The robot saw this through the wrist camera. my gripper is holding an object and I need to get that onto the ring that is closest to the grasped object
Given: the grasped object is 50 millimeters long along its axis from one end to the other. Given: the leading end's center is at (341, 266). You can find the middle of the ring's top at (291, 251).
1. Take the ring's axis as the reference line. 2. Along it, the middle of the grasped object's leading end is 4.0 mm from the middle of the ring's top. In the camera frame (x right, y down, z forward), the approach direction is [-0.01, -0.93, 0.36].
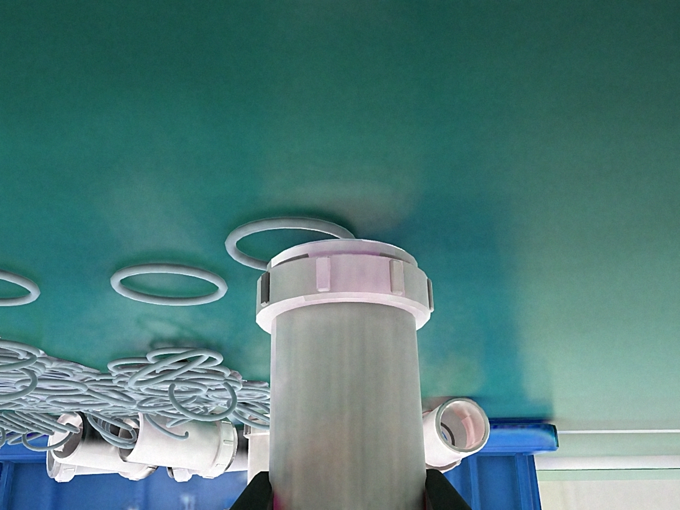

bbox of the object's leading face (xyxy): [266, 236, 416, 290]
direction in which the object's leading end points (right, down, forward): [-0.02, -0.93, 0.37]
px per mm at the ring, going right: 5.5
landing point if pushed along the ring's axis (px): (341, 245)
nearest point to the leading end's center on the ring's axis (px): (291, 271)
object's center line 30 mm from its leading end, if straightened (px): (344, 441)

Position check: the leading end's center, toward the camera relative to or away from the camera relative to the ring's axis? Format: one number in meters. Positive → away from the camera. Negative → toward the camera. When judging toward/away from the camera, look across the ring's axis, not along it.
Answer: -0.0028

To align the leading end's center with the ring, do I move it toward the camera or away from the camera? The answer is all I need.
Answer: away

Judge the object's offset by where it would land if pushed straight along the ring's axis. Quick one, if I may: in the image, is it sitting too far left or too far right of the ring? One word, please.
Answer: right

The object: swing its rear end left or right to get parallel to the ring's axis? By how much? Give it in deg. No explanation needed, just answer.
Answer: left, 1 degree

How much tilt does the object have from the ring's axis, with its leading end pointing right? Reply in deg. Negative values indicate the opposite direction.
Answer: -1
